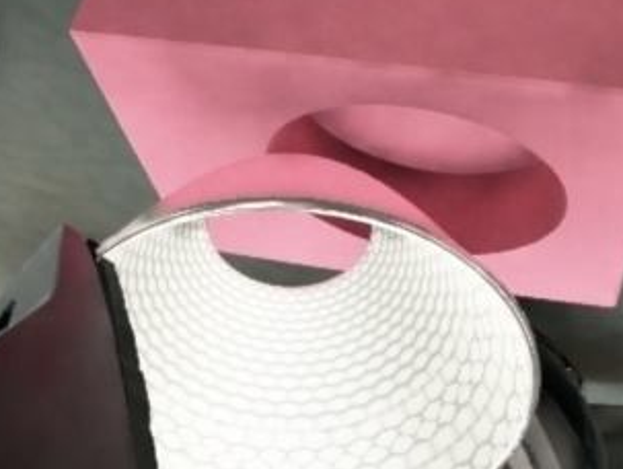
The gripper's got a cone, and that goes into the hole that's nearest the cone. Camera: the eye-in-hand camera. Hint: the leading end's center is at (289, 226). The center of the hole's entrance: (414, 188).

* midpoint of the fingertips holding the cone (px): (275, 398)
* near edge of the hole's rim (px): (440, 112)
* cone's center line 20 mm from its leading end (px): (286, 305)
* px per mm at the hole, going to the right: 5.7
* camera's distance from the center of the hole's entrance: 18.8 cm
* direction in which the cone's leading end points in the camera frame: [0.04, -0.51, 0.86]
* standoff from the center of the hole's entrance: 12.4 mm
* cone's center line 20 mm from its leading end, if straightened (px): (260, 334)
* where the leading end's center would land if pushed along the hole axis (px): (306, 163)
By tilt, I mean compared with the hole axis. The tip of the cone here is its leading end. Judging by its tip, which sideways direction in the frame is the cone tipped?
Left
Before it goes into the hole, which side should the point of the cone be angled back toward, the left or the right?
It should be angled back toward the right.
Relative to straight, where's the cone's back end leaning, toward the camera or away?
It's leaning toward the camera.
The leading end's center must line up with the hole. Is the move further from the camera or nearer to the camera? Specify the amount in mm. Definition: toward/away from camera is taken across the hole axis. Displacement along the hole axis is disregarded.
0.3 mm further
